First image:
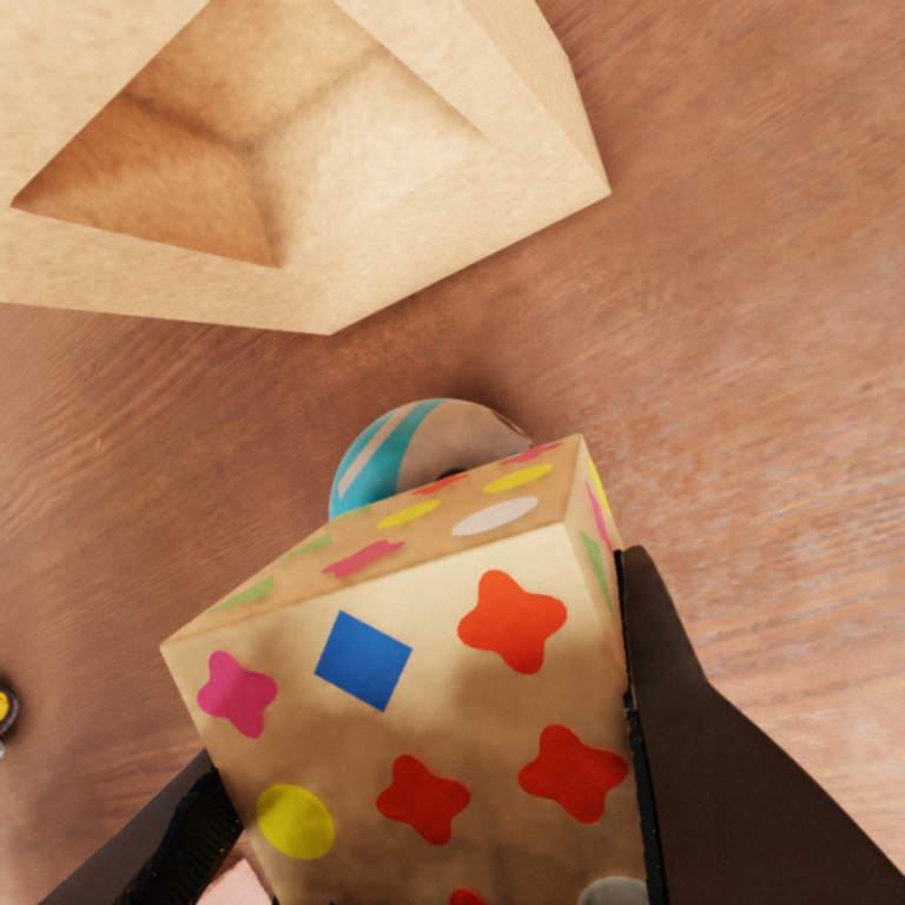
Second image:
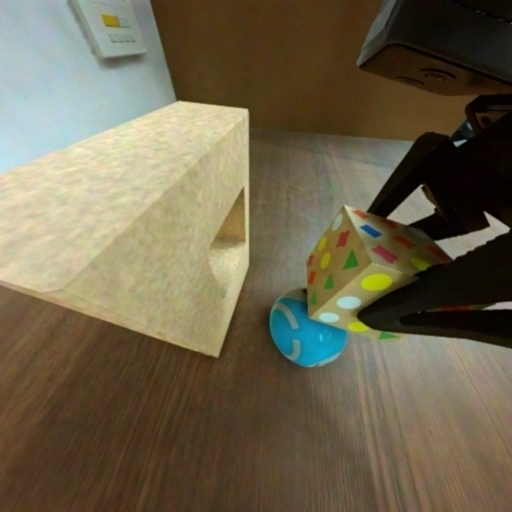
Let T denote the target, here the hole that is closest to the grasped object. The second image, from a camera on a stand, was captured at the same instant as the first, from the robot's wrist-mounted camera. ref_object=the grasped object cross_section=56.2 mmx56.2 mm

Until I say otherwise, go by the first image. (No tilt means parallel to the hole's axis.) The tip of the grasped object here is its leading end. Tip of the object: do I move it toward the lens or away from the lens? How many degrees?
Away from the lens, 7°

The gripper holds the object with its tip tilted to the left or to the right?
The tip is tilted to the left.

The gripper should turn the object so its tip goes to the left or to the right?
So the tip goes to the right.

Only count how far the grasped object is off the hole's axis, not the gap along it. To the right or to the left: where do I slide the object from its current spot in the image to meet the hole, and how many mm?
To the left, 4.2 mm

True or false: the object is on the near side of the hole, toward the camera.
True

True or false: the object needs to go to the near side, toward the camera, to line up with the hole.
False
